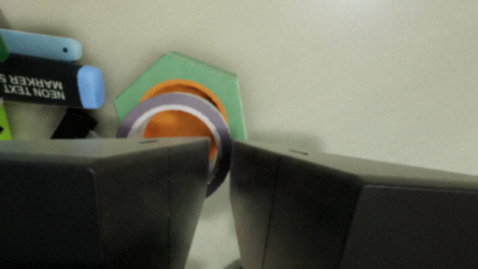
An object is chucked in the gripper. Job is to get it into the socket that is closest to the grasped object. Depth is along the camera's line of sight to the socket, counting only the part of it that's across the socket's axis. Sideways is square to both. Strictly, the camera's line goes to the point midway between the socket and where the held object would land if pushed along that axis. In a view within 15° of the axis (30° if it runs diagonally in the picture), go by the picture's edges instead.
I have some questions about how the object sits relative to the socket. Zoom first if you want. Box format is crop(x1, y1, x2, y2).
crop(70, 10, 300, 240)
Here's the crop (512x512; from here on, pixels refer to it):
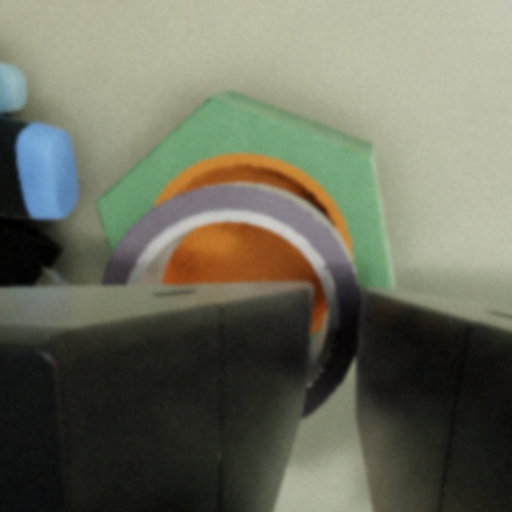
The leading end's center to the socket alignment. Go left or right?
Left
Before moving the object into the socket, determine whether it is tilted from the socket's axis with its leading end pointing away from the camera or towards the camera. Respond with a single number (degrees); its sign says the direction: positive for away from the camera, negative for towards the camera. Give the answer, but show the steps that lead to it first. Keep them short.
Leading end at [245, 295]
10 mm back along its center line: [237, 308]
If it were straight, that would be at [232, 319]
The difference has a component of 11.7 px towards the camera
At about 6.15 px/mm, that's 11.7 / 6.15 = 1.9 mm
Its rear end leans asin(1.9 / 10) = 11° that way, so its leading end points away from the camera
Final answer: 11
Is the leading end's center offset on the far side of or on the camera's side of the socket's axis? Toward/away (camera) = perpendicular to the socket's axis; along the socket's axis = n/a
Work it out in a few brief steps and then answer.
Leading end at [245, 295], socket at [248, 257]
Gap along the axis ≈ 37.5 mm
Pushed straight in, it lands at [281, 232]
Its miss has a component of 38.4 px towards the camera
Scale that way ≈ 4.33 px/mm
Offset = 38.4 / 4.33 = 8.9 mm
Final answer: Camera's side
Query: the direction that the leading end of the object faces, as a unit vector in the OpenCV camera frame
[-0.07, -0.17, 0.98]
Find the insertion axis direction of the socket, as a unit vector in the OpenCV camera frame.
[0.02, -0.34, 0.94]
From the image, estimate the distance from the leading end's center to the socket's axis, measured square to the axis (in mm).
9.4 mm
